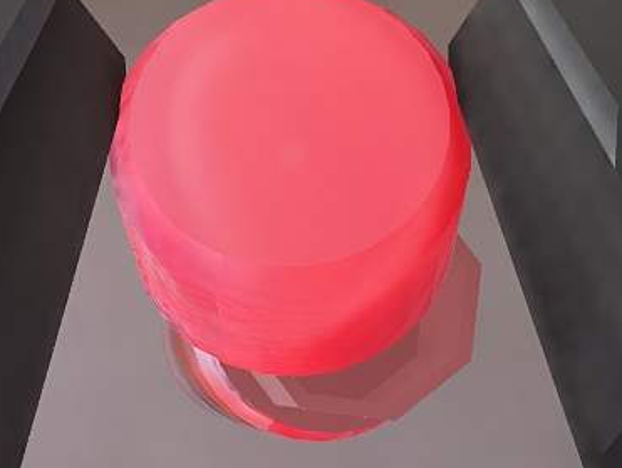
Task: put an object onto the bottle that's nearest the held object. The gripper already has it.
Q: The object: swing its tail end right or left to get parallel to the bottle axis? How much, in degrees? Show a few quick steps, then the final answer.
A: Leading end at (292, 223)
20 mm back along its center line: (288, 115)
If it were straight, that would be at (329, 195)
The difference has a component of 37.5 px left
At about 12.89 px/mm, that's 37.5 / 12.89 = 2.9 mm
Its tail end leans asin(2.9 / 20) = 8° that way, so its leading end points right
So: right, 8°
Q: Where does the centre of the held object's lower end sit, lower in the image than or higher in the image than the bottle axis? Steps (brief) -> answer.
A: Leading end at (292, 223), bottle at (362, 295)
Gap along the axis ≈ 6.0 mm
Pushed straight on, it lands at (283, 230)
Its miss has a component of 65.1 px up in the image
Scale that way ≈ 10.67 px/mm
Offset = 65.1 / 10.67 = 6.1 mm
So: higher
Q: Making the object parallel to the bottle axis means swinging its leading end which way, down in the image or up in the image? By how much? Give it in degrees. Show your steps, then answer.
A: Leading end at (292, 223)
20 mm back along its center line: (288, 115)
If it were straight, that would be at (329, 195)
The difference has a component of 81.6 px up in the image
At about 12.89 px/mm, that's 81.6 / 12.89 = 6.3 mm
Its tail end leans asin(6.3 / 20) = 18° that way, so its leading end points down in the image
So: up, 18°
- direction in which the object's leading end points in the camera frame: [0.04, 0.45, 0.89]
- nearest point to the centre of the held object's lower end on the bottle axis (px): (374, 292)
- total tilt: 20°
